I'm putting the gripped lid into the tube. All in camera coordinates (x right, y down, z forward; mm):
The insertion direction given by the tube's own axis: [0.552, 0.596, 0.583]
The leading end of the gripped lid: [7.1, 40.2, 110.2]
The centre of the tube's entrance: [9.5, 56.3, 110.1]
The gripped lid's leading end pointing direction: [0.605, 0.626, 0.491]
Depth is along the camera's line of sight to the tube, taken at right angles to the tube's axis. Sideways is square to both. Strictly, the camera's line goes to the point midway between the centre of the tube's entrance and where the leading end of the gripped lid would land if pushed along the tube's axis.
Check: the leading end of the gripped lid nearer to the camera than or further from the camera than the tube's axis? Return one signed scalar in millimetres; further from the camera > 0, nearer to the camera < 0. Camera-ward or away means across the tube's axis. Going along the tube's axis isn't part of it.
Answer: 3.8
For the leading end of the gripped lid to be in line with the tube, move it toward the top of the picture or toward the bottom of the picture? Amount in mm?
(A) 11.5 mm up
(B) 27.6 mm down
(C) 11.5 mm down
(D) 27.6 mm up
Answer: C
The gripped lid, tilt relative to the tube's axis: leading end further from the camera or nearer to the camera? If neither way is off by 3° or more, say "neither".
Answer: nearer
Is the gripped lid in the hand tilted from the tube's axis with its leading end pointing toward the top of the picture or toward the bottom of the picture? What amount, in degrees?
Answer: down, 1.4°
